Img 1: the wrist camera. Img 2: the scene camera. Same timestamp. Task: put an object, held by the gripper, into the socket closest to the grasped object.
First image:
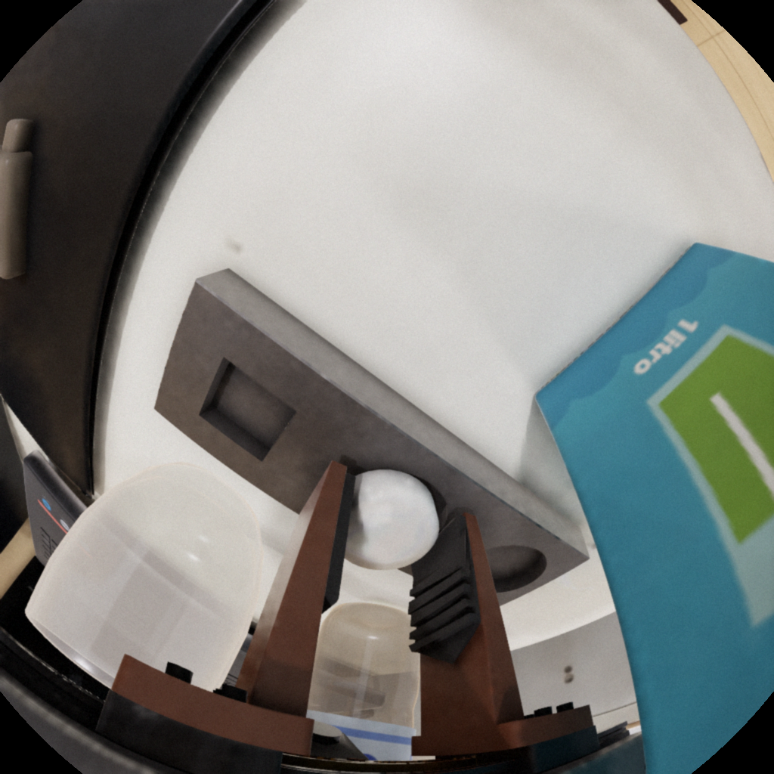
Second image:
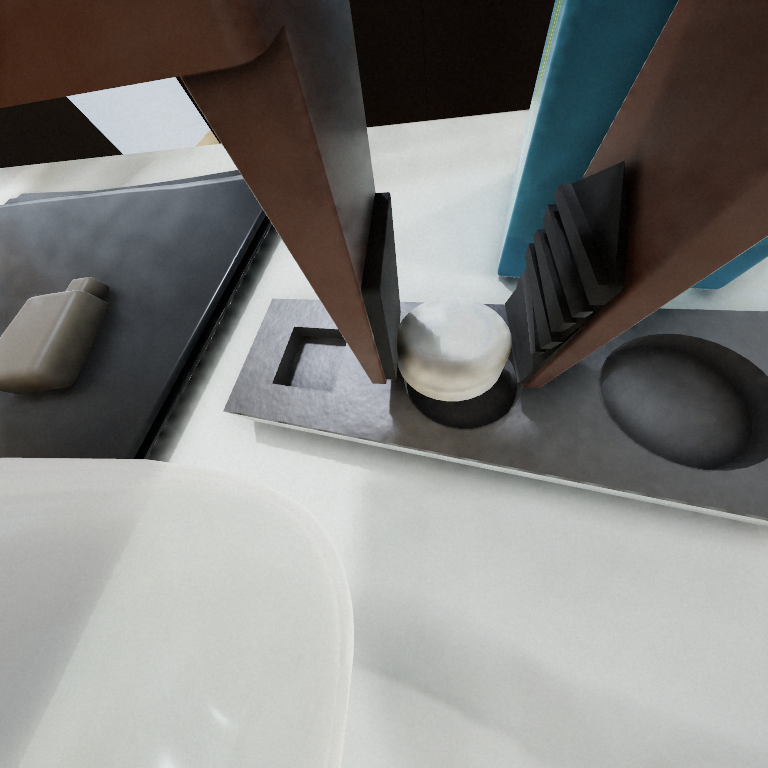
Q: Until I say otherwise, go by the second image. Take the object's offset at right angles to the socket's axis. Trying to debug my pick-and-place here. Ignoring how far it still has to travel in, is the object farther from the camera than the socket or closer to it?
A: Farther
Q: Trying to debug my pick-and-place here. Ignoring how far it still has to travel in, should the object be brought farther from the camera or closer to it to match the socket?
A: Closer
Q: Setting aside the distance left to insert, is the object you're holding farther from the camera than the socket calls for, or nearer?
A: Farther
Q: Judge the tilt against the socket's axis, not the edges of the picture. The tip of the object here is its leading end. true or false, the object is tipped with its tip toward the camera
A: true
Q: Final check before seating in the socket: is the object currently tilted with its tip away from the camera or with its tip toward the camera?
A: It is tilted with its tip 13° toward the camera.
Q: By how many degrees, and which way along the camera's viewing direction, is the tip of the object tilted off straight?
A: 13° toward the camera
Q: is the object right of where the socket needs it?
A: no
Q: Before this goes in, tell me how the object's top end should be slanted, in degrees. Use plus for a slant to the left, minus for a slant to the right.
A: +4°
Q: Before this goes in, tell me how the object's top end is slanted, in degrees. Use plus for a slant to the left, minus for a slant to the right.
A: -4°
